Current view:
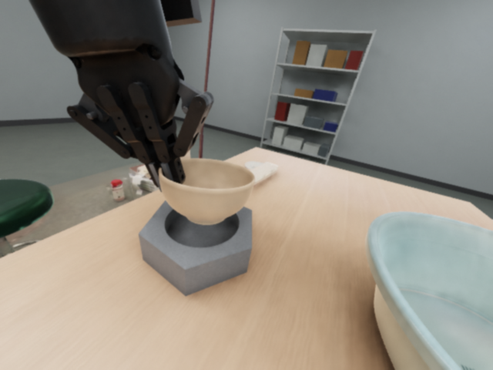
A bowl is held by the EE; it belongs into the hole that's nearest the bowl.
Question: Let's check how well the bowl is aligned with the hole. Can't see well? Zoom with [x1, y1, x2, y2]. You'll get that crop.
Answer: [130, 130, 280, 280]
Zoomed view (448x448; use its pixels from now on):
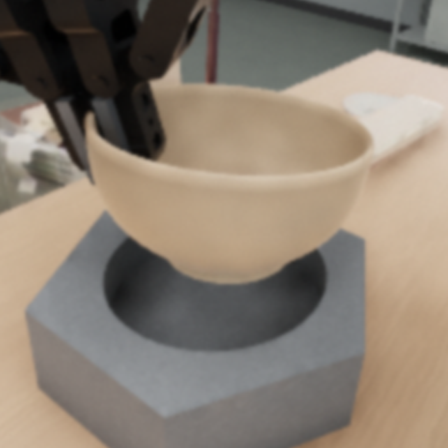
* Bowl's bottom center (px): (228, 248)
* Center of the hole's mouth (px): (220, 268)
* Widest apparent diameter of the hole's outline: 223 px
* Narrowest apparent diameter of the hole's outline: 141 px
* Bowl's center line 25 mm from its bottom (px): (233, 191)
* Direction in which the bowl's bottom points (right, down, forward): [-0.15, 0.92, 0.36]
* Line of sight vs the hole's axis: 51°
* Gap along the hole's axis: 2.6 mm
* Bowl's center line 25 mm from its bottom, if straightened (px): (231, 194)
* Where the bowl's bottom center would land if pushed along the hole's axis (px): (228, 253)
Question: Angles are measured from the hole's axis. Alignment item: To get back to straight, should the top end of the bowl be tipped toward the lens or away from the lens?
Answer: The top end should be tipped 6° toward the lens.
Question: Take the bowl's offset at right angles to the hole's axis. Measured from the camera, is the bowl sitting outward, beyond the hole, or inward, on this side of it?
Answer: Outward
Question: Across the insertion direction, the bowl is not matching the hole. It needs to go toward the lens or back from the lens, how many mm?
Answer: Toward the lens, 9.3 mm.
